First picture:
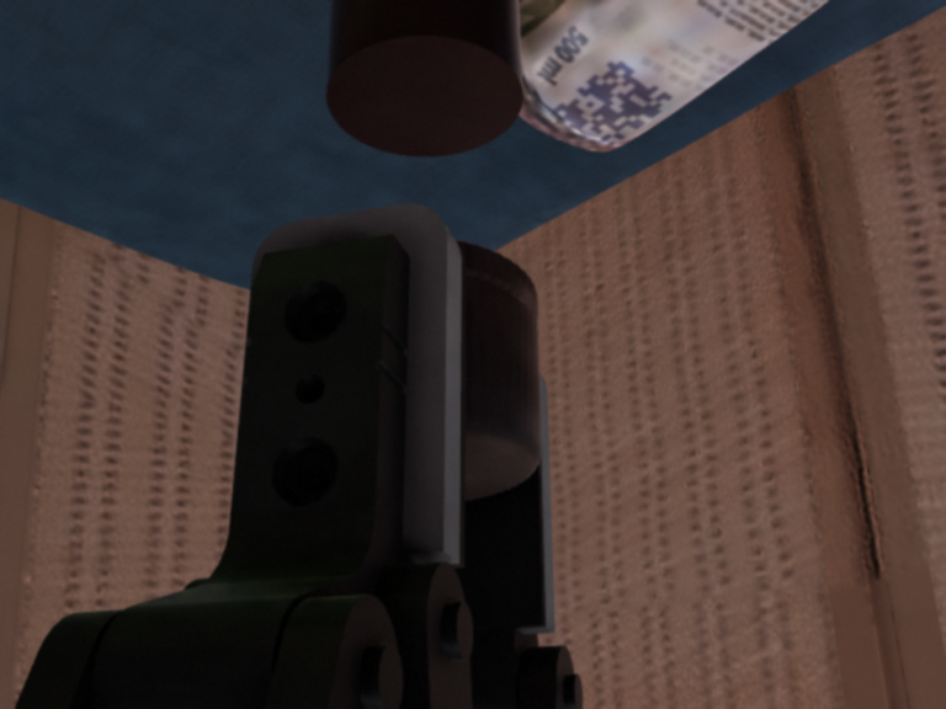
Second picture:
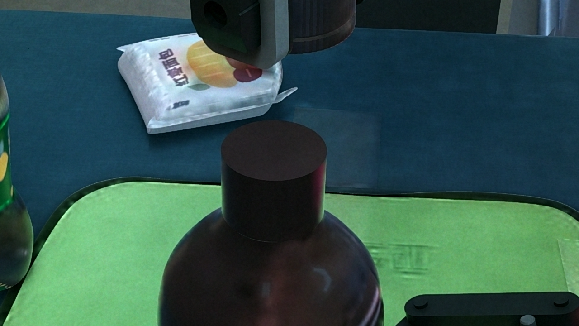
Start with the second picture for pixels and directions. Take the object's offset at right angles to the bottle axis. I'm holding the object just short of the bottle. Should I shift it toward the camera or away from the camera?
I should shift it toward the camera.

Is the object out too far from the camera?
Yes

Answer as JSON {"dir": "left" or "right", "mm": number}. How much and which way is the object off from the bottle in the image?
{"dir": "right", "mm": 3.5}

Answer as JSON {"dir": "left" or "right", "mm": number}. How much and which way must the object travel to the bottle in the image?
{"dir": "left", "mm": 3.5}

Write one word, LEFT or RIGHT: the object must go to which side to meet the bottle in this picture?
LEFT
